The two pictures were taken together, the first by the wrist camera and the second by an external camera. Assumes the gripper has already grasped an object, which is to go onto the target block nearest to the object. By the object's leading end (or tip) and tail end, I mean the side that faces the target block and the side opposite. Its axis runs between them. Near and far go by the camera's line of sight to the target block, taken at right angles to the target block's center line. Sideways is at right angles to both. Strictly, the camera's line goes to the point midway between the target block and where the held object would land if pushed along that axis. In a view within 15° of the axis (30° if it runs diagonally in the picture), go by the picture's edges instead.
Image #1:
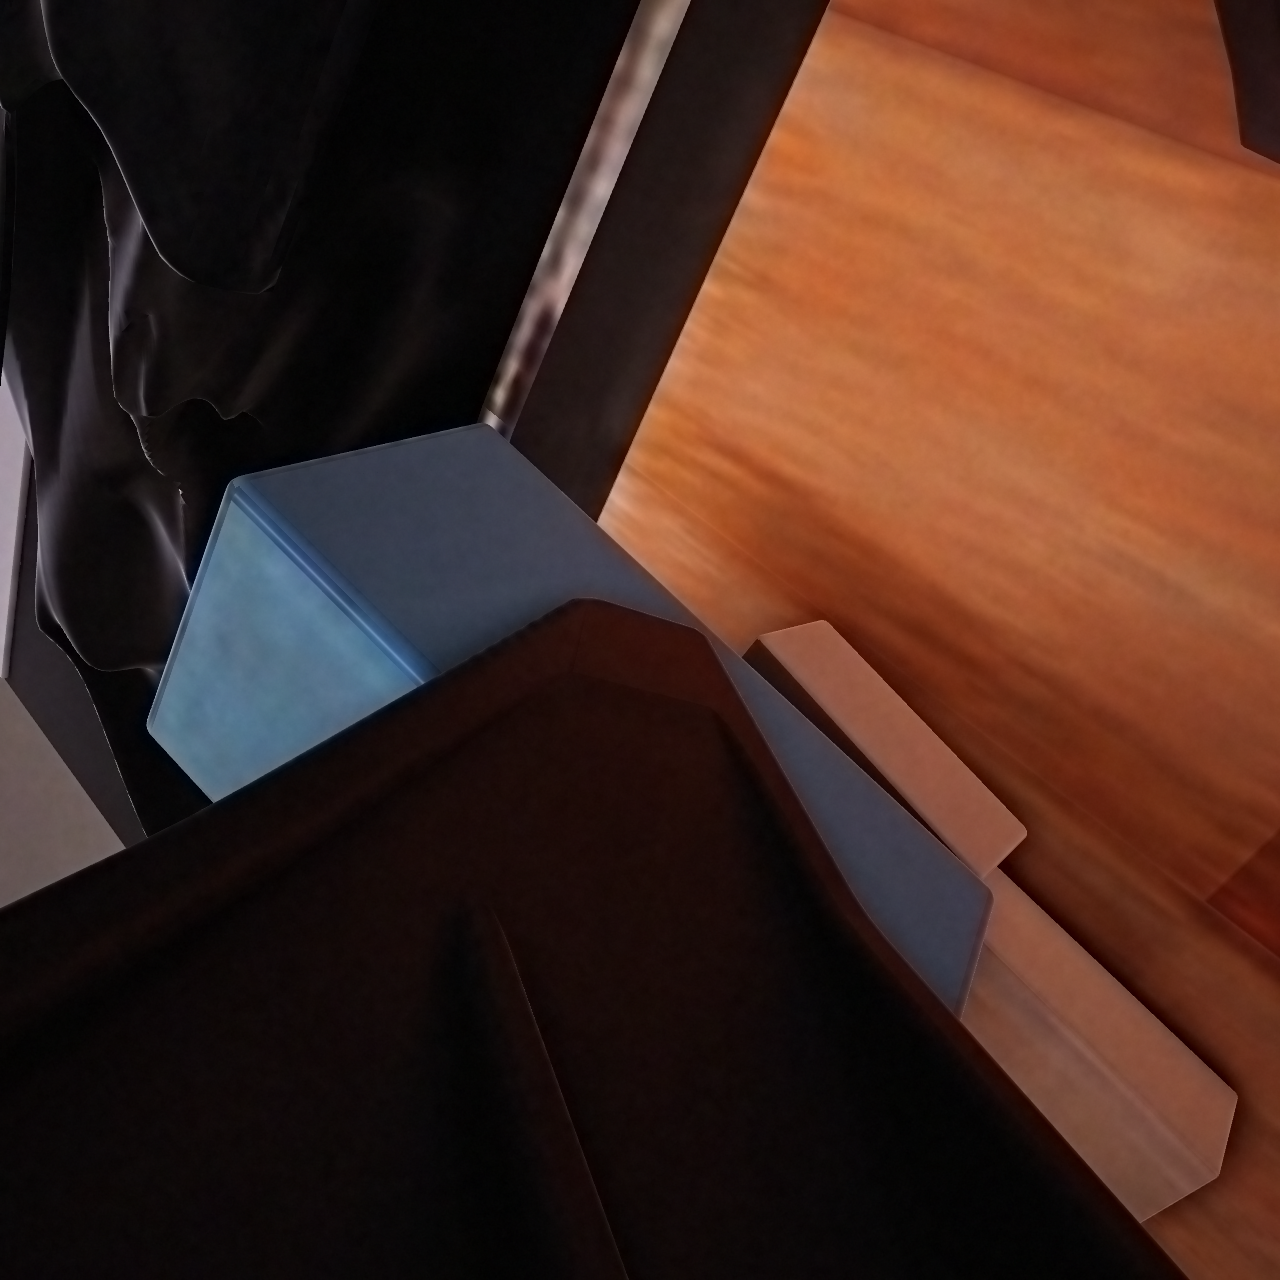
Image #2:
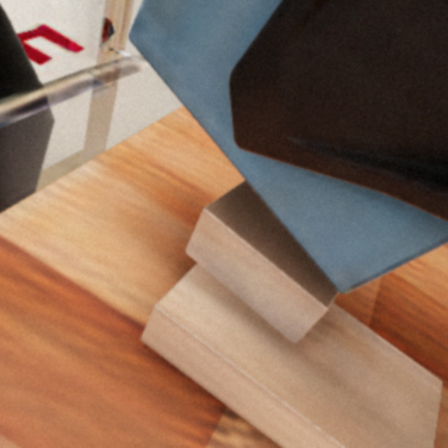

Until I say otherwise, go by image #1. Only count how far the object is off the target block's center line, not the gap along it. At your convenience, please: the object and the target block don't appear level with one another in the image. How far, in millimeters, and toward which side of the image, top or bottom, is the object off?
Toward the top, 14 mm
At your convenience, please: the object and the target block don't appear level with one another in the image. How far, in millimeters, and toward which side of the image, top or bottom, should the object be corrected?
Toward the bottom, 14 mm
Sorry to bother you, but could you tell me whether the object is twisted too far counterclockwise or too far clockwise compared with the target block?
Clockwise
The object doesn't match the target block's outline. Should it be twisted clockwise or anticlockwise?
anticlockwise
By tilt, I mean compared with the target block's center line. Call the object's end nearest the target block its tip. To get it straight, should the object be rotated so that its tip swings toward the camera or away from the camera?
Toward the camera
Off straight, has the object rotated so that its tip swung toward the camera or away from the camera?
Away from the camera
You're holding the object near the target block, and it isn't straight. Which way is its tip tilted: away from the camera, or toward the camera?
away
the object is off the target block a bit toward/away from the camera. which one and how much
away, 1 mm
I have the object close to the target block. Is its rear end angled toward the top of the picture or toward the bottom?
Bottom
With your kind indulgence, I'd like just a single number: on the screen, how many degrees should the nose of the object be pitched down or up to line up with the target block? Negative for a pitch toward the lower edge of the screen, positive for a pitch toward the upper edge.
-14°
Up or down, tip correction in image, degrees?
Down 14°
